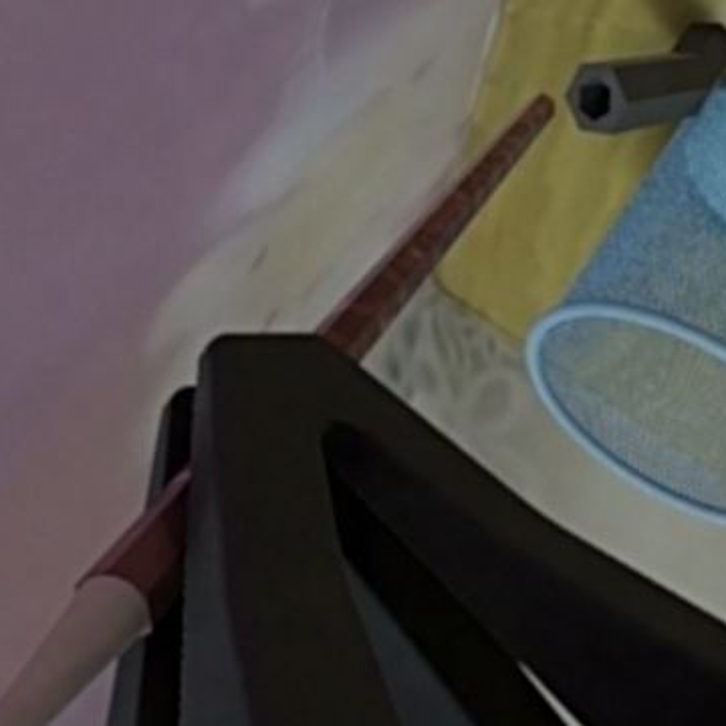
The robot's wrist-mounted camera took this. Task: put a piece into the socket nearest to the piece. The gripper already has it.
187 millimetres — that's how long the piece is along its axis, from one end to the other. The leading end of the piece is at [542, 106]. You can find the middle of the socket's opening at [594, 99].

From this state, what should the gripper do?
Tilt the piece's tail end 12 degrees toward the top of the picture and 26 degrees away from the viewer, pivoting on its leading end. Move the piece 2.3 mm away from the viewer. Then guide it straight in.
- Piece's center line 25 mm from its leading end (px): [518, 134]
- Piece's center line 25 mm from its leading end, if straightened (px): [469, 119]
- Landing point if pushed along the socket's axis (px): [601, 96]
